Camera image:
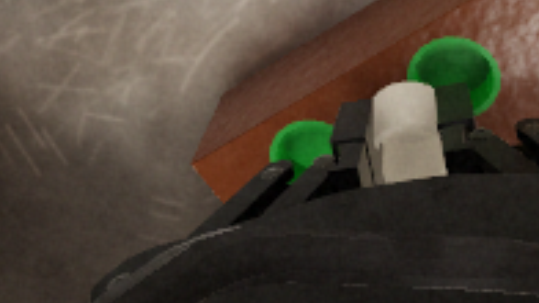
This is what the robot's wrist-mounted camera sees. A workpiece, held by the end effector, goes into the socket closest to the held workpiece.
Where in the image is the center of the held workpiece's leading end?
(408, 111)

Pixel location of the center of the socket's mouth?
(453, 79)

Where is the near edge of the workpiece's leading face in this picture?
(408, 78)

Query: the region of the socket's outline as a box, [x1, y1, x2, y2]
[413, 43, 493, 114]

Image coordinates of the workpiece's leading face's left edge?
(367, 111)

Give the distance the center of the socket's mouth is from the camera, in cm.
19.8 cm

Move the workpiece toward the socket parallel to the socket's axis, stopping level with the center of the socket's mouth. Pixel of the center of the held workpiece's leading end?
(409, 86)

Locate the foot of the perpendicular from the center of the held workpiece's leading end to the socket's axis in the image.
(454, 103)

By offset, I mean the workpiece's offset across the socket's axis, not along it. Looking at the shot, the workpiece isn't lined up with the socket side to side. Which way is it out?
Left

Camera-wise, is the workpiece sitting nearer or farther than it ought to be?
farther

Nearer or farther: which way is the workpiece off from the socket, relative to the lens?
Farther

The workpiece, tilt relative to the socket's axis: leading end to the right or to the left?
Left

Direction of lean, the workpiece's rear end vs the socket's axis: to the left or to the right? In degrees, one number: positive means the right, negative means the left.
5.0
